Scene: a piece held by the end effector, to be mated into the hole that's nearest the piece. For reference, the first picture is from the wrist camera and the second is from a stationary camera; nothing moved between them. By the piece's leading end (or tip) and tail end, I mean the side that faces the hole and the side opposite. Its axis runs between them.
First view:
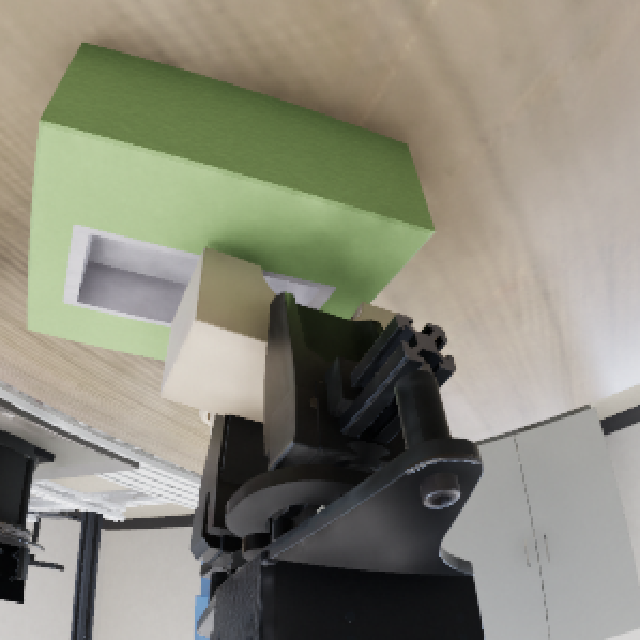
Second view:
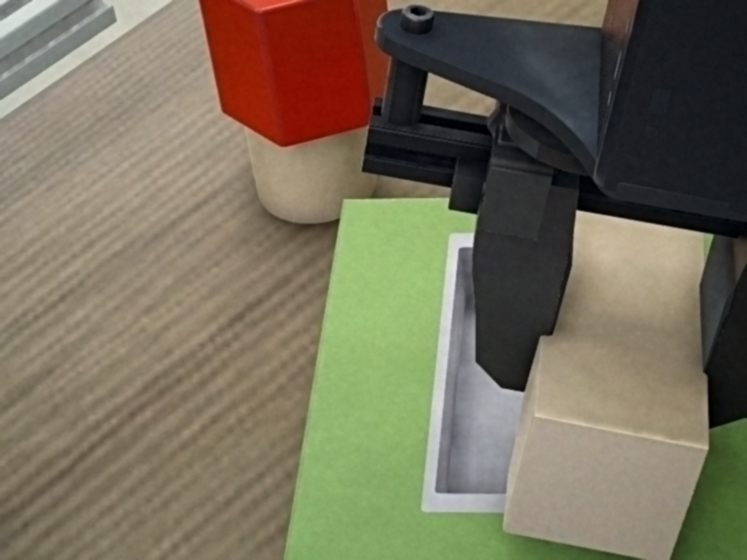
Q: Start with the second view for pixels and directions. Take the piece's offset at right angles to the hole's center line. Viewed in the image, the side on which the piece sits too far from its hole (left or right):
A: Right
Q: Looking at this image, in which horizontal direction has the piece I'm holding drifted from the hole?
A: To the right.
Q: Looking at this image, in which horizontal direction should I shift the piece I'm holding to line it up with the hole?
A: To the left.
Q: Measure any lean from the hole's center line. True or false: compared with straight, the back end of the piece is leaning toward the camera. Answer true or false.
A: false
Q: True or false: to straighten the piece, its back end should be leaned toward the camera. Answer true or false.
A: true
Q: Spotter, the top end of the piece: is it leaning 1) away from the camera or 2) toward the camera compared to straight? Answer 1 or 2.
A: 1
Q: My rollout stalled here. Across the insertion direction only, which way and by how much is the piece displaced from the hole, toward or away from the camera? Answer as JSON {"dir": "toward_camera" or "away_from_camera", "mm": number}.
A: {"dir": "toward_camera", "mm": 27}
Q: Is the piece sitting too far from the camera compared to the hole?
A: No
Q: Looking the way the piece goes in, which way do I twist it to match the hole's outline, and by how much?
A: Counterclockwise, 1.6°
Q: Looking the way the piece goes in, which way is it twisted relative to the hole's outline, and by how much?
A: Clockwise, 1.6°
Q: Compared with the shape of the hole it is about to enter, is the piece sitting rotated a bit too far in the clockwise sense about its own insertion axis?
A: Yes
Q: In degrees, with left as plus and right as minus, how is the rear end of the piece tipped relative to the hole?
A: -14.2°
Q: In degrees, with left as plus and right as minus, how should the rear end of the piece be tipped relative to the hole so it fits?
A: +14.2°
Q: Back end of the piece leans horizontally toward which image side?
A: Right
